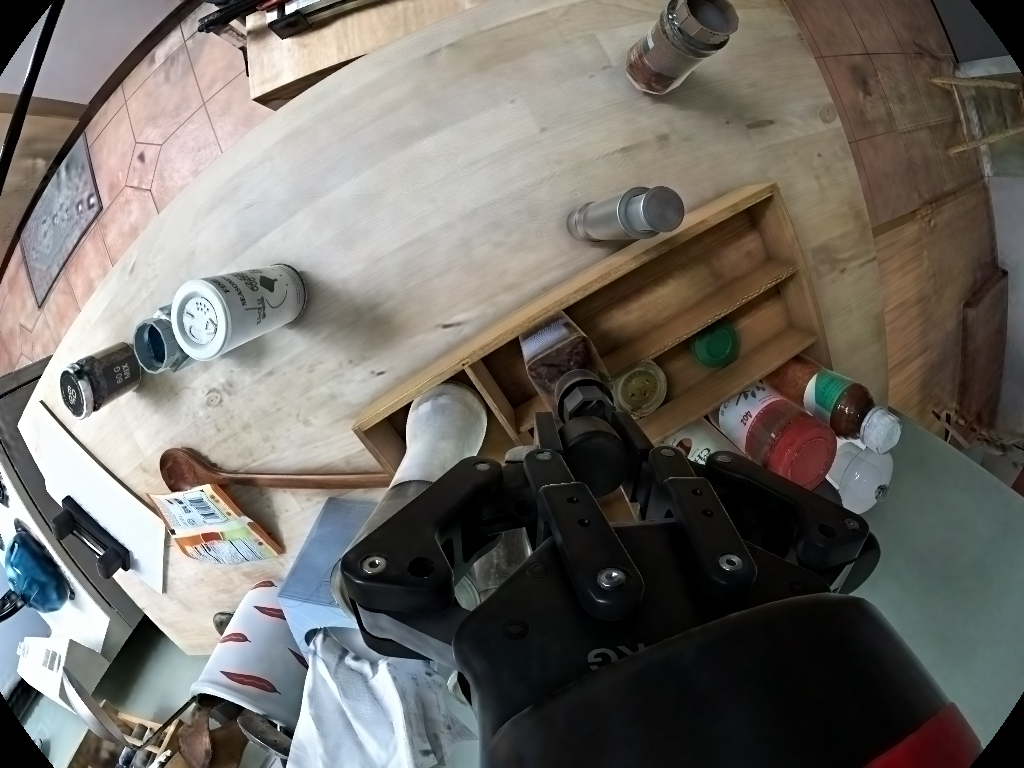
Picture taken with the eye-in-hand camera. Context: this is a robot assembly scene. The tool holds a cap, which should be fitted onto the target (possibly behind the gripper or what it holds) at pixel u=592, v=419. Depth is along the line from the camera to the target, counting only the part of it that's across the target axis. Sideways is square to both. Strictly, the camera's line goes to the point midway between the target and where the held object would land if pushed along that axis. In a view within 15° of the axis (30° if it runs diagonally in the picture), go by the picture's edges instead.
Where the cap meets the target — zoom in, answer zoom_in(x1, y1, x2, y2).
zoom_in(520, 360, 660, 500)
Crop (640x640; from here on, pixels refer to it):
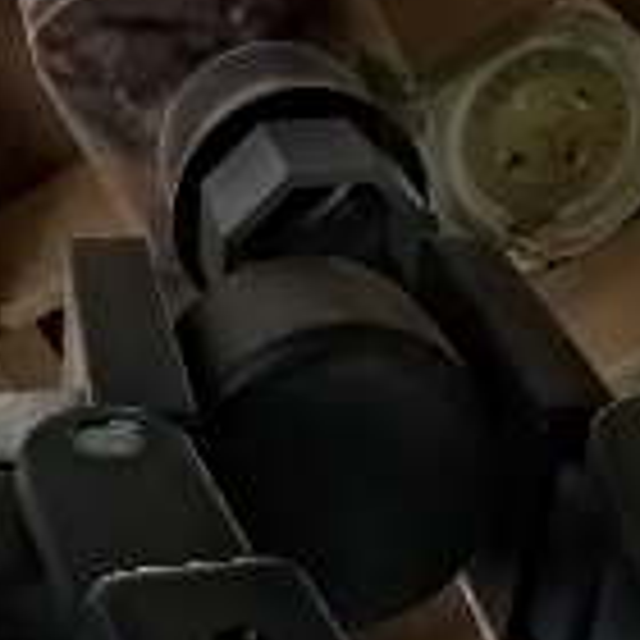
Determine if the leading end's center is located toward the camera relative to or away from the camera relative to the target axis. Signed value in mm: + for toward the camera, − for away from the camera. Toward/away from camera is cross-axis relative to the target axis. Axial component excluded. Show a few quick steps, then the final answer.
Leading end at (296, 401), target at (331, 273)
Gap along the axis ≈ 16.6 mm
Pushed straight on, it lands at (261, 318)
Its miss has a component of 10.7 px away from the camera
Scale that way ≈ 9.4 px/mm
Offset = 10.7 / 9.4 = 1.1 mm
=> -1.1
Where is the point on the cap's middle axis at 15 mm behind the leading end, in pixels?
(332, 475)
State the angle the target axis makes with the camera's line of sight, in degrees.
28°
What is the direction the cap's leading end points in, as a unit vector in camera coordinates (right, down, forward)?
[-0.03, -0.24, 0.97]
